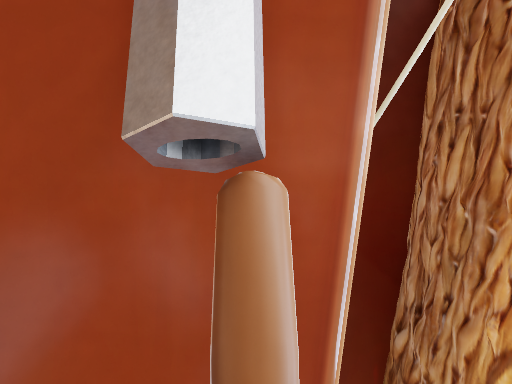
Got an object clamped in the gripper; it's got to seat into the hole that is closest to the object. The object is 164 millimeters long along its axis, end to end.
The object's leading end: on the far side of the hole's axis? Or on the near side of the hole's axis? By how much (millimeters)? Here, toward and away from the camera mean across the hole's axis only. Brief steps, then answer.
Leading end at (251,177), hole at (198,149)
Gap along the axis ≈ 4.3 mm
Pushed straight in, it lands at (251,160)
Its miss has a component of 10.1 px to the far side
Scale that way ≈ 1.65 px/mm
Offset = 10.1 / 1.65 = 6.1 mm
Answer: far side, 6.1 mm
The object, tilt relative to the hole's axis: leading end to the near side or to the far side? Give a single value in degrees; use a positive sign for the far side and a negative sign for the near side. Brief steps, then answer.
If it were straight, the object would be seen about 71° from end-on
It's seen about 71° from end-on
Its rear end leans 71 - 71 = 0°
Answer: 0
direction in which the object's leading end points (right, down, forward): [-0.01, -0.96, 0.29]
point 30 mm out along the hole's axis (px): (193,289)
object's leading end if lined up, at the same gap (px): (197,168)
